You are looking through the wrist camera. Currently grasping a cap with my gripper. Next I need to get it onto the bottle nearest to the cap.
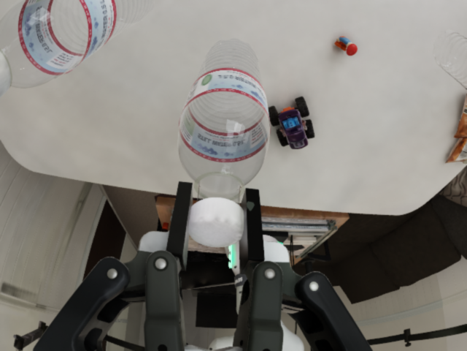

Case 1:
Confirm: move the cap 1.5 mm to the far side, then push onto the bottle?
No. That move goes the wrong way. Swing the cap's tail end 10 deg to the far side, pivoting on its leading end. Shift the cap 1.5 mm to the near side. Then push it straight on.
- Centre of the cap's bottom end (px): (216, 215)
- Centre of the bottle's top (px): (218, 204)
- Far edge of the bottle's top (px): (217, 214)
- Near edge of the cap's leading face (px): (217, 196)
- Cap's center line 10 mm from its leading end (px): (216, 231)
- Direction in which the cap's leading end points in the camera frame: [-0.01, -0.67, 0.75]
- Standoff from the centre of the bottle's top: 5.8 mm
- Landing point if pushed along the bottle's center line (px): (217, 205)
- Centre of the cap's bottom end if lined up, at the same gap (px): (217, 214)
